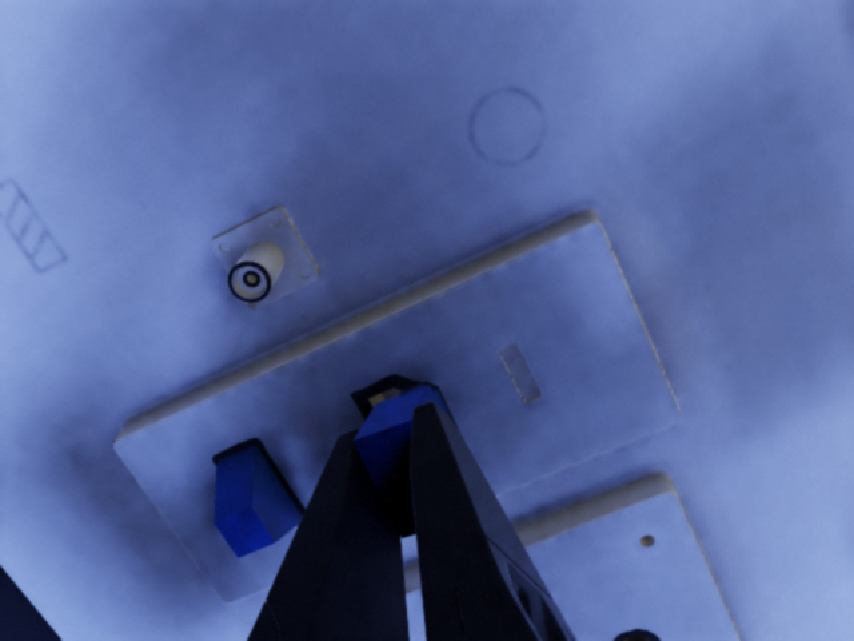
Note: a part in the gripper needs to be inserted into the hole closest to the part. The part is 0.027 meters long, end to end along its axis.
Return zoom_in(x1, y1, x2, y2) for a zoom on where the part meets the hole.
zoom_in(320, 320, 560, 560)
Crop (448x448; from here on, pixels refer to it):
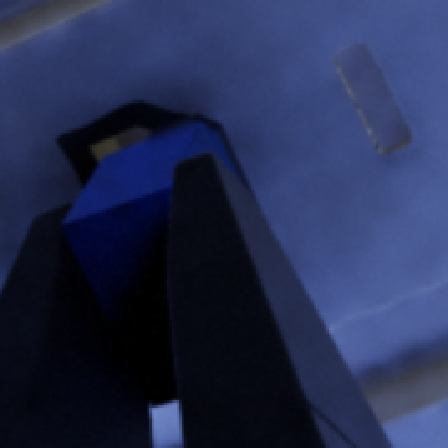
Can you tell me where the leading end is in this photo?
(212, 183)
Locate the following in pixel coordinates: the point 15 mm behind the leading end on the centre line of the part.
(184, 244)
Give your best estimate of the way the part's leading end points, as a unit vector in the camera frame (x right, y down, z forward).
[0.20, -0.31, 0.93]
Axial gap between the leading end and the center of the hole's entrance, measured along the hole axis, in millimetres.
4.4 mm
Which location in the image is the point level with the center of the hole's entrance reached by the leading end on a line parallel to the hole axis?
(212, 165)
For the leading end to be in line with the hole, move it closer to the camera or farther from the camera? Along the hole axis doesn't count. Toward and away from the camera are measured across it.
Farther
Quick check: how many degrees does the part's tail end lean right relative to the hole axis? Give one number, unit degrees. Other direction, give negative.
-11
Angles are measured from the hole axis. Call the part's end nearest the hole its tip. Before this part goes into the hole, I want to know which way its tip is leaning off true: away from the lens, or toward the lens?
Away from the lens
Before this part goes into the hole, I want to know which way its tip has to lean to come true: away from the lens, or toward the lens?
Toward the lens
